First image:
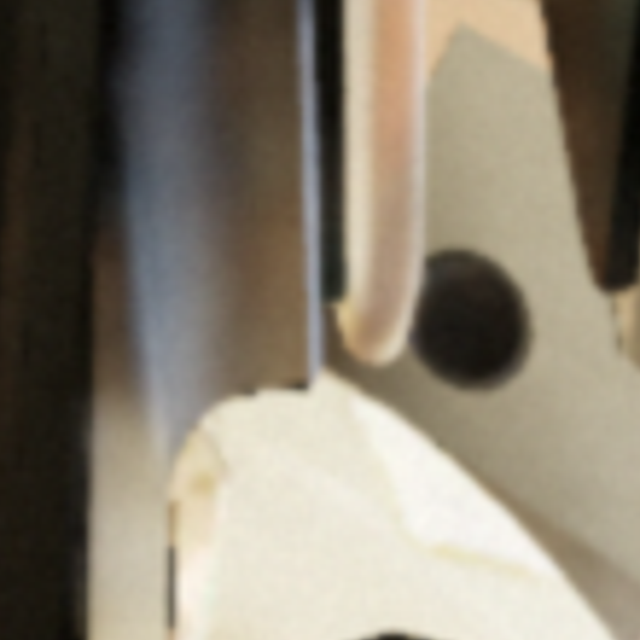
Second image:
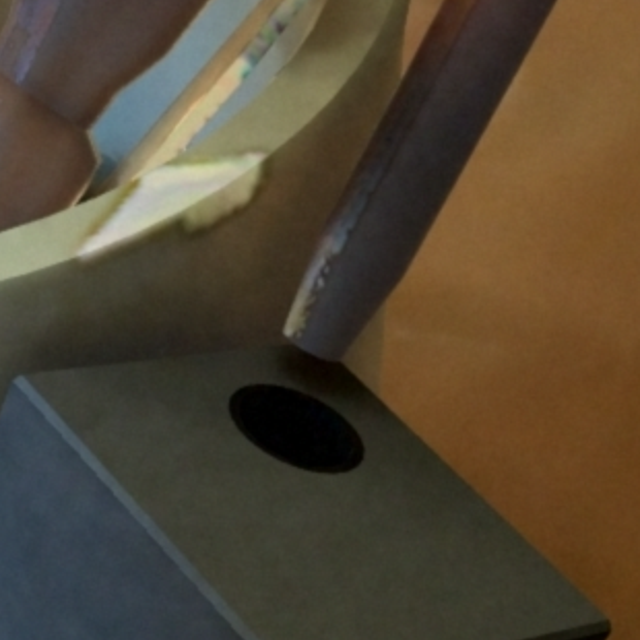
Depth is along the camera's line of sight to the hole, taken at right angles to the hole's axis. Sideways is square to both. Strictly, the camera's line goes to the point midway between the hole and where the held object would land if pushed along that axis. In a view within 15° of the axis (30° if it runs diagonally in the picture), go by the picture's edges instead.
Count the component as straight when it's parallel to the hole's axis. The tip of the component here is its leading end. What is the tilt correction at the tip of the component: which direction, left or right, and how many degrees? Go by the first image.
Left, 11.0°
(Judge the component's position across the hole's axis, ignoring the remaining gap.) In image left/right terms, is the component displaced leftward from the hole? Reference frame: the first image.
Yes
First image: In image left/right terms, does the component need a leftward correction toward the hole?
No
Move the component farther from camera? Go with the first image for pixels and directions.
Yes
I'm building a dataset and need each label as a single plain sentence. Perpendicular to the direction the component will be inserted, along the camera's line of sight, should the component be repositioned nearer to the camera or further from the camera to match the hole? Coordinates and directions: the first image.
It should be repositioned further from the camera.
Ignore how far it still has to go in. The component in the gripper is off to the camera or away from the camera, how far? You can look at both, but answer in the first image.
To the camera, 5.6 mm.
